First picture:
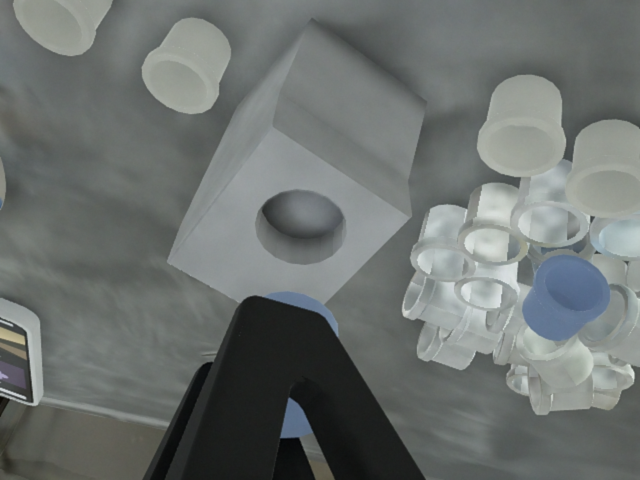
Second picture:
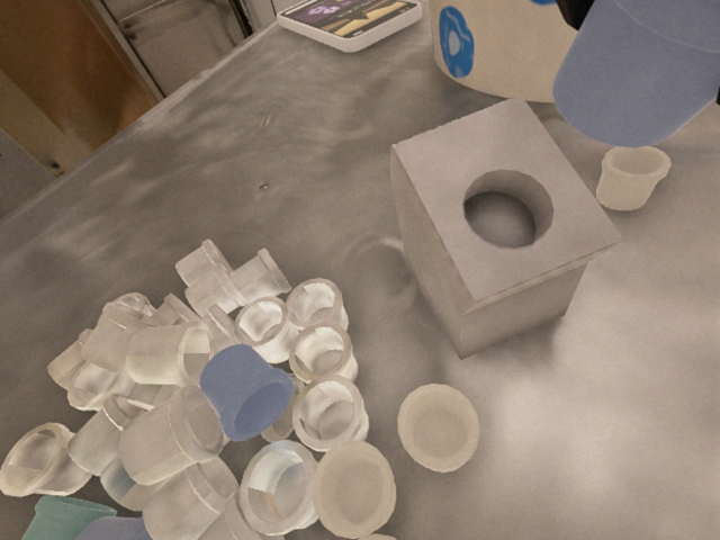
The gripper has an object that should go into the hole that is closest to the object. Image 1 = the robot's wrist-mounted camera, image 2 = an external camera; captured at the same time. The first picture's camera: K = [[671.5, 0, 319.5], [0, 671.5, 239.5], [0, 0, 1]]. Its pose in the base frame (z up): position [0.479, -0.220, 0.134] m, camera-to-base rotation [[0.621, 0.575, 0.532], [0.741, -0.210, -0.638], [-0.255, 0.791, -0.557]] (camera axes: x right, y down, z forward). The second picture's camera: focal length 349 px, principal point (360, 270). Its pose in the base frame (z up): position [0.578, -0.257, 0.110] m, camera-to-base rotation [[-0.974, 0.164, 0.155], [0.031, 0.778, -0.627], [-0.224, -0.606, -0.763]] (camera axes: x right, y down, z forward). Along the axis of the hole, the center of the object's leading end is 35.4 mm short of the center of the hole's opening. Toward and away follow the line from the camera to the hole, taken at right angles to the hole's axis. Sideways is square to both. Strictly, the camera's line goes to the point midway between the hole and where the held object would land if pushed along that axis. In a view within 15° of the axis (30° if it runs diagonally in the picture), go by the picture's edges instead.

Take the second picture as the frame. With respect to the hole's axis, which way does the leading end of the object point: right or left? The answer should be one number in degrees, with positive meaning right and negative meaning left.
0
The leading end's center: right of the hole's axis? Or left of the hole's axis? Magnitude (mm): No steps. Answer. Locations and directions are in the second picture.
right, 3.6 mm
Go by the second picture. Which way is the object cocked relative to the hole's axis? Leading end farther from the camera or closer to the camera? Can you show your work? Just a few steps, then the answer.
If it were straight, the object would be seen about 50° from end-on
It's seen about 56° from end-on
Its tail end leans 56 - 50 = 6° farther from the camera, so its leading end points closer to the camera
Final answer: closer
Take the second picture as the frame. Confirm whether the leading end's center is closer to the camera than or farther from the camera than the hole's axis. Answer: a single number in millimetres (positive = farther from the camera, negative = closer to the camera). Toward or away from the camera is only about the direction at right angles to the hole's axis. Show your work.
The second picture: leading end at (613, 101), hole at (507, 207)
The first picture: leading end at (292, 326), hole at (300, 228)
Let g be the gap along the axis, d the offset away from the second picture's camera, and s the offset to the right in the second picture
s ≈ 3.6 mm
In the second picture it looks 18.4 mm out along the axis: 0.54 g + 0.84 d - 0.03 s = 18.4
In the first picture it looks 0.6 mm across the axis (right is positive): -1.0 d + 0.01 s = 0.6
Solving: g = 35.2 mm, d = -0.6 mm
Final answer: -0.6
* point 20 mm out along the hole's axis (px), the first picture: (294, 285)
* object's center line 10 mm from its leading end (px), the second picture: (674, 25)
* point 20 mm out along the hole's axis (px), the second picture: (543, 155)
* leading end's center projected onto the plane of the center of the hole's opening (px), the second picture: (519, 217)
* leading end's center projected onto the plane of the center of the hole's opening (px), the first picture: (304, 215)
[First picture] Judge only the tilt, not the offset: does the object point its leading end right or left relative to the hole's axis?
right
